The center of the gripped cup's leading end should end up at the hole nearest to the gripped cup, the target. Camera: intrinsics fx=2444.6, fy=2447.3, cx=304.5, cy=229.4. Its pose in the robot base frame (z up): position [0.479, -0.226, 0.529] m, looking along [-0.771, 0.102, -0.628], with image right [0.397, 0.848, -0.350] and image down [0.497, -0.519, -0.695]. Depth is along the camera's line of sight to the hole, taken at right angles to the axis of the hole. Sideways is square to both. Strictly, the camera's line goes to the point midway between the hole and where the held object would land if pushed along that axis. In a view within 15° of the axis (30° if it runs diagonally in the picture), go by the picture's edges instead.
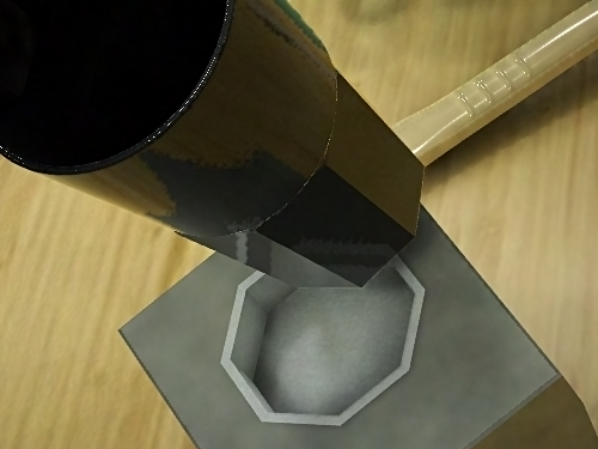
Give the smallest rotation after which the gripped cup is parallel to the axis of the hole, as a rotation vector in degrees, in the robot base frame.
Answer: [-8, -3, 2]
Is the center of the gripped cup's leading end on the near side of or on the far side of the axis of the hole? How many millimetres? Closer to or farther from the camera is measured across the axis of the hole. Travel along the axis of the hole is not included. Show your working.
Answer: Leading end at (343,205), hole at (321,326)
Gap along the axis ≈ 9.2 mm
Pushed straight in, it lands at (355,220)
Its miss has a component of 58.6 px to the far side
Scale that way ≈ 2.87 px/mm
Offset = 58.6 / 2.87 = 20.4 mm
So: far side, 20.4 mm
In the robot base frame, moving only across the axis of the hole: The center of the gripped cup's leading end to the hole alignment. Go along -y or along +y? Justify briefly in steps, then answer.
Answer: Move right ≈ -27.2 mm, along [-0.02, 0.98, 0.19]
Move to the far side ≈ -20.4 mm, along [-0.97, -0.07, 0.23]
y: -27.2 × 0.98 + -20.4 × -0.07 = -25.2 mm
So: -y
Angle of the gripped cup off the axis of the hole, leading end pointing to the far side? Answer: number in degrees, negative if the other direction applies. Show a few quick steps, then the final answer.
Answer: Leading end at (343,205)
50 mm back along its center line: (258,143)
If it were straight, that would be at (273,119)
The difference has a component of 6.3 px to the near side
At about 2.91 px/mm, that's 6.3 / 2.91 = 2.2 mm
Its back end leans asin(2.2 / 50) = 3° that way, so its leading end points to the far side
So: 3
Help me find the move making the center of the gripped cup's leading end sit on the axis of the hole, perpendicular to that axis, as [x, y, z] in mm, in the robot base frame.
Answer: [20.4, -25.3, -9.8]
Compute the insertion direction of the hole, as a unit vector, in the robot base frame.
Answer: [-0.24, 0.18, -0.95]
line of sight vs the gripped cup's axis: 35°
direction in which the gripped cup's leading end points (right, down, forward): [0.47, 0.32, 0.82]
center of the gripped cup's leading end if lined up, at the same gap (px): (308,312)
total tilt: 9°
